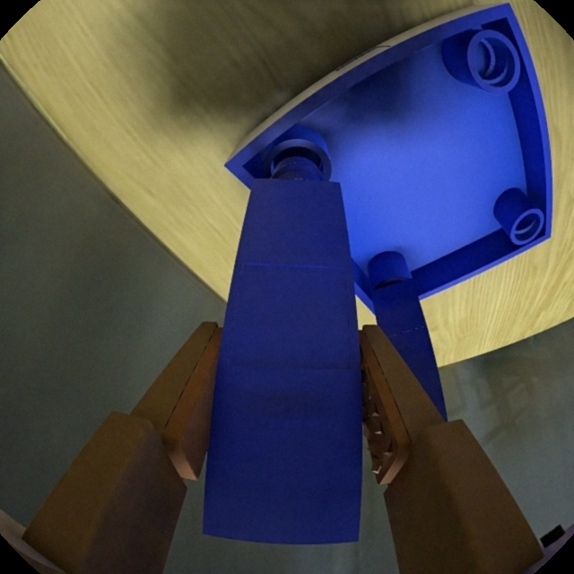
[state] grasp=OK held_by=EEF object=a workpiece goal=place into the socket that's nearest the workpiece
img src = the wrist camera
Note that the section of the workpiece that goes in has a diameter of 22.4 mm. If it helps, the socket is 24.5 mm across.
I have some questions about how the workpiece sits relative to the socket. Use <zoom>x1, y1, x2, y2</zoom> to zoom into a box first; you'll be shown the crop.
<zoom>160, 60, 400, 300</zoom>
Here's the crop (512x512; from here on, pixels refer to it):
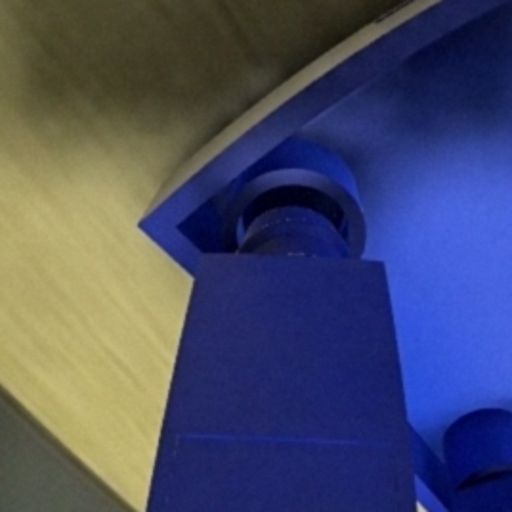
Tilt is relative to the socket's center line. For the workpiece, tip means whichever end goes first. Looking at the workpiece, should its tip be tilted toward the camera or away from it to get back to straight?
away
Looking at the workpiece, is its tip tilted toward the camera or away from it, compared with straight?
toward
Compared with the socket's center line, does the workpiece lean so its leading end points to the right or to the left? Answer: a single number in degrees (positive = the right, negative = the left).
0.2
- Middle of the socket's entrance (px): (293, 236)
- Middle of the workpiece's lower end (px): (291, 245)
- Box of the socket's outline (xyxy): [237, 184, 350, 284]
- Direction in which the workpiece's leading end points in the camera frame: [0.05, -0.85, 0.53]
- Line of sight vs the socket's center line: 24.6°
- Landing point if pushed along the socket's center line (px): (291, 235)
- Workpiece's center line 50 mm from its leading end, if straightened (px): (286, 403)
